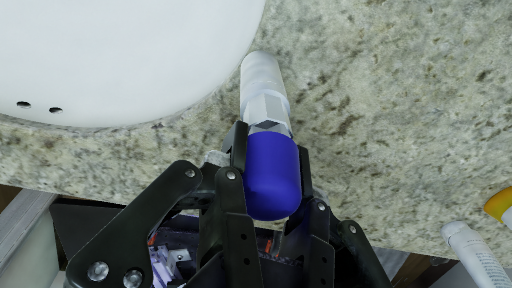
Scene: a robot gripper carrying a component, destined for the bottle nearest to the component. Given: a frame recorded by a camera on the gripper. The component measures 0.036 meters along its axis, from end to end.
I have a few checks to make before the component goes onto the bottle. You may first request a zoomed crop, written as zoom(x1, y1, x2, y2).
zoom(200, 80, 340, 220)
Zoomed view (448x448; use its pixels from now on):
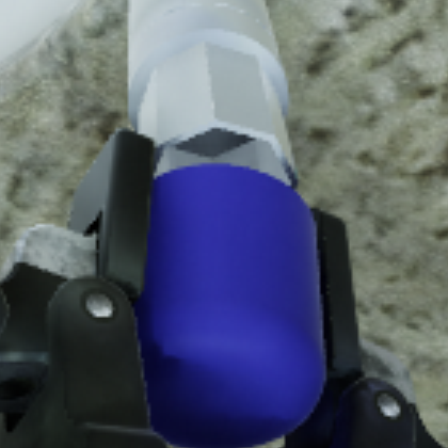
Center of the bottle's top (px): (219, 188)
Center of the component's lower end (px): (215, 236)
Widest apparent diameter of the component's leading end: 200 px
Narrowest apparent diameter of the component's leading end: 135 px
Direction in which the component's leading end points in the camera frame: [0.04, -0.71, 0.70]
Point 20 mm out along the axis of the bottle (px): (226, 254)
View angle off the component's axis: 48 degrees
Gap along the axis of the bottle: 12.6 mm
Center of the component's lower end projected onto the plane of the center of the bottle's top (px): (211, 196)

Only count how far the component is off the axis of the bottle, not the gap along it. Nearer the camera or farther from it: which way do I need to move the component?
Nearer the camera.

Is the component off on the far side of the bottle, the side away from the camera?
Yes

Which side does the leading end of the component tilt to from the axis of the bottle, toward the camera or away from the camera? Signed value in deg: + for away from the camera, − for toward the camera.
-10

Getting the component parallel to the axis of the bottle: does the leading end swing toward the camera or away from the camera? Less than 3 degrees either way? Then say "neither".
Away

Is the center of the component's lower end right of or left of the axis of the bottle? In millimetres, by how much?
Left, 1.7 mm

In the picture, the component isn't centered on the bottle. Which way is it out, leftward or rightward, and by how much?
Leftward, 1.7 mm

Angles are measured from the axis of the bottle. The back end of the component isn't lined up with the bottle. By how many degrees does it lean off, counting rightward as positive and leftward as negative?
-5°

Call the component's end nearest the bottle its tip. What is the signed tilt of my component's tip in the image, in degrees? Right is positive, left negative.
5°
